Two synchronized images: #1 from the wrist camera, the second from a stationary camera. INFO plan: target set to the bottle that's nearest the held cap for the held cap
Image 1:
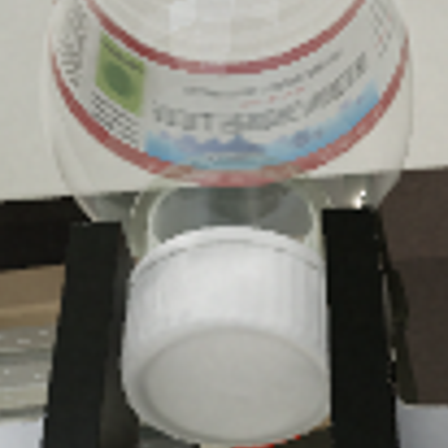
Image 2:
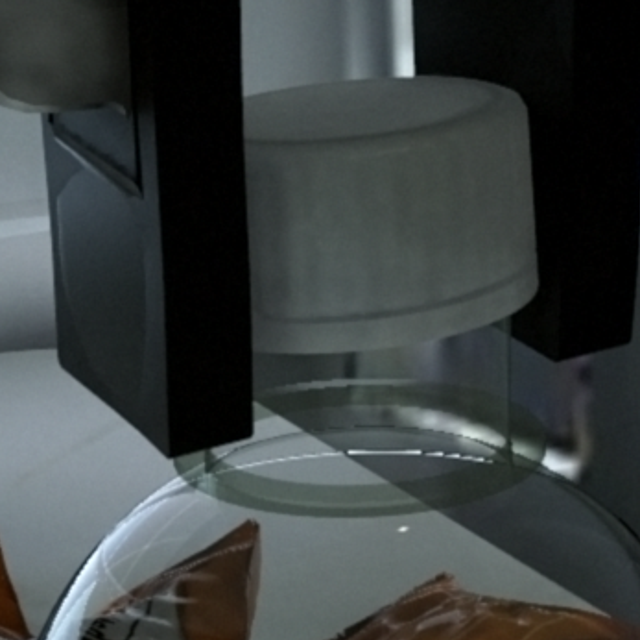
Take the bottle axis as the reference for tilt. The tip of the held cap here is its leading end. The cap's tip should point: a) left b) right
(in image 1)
a
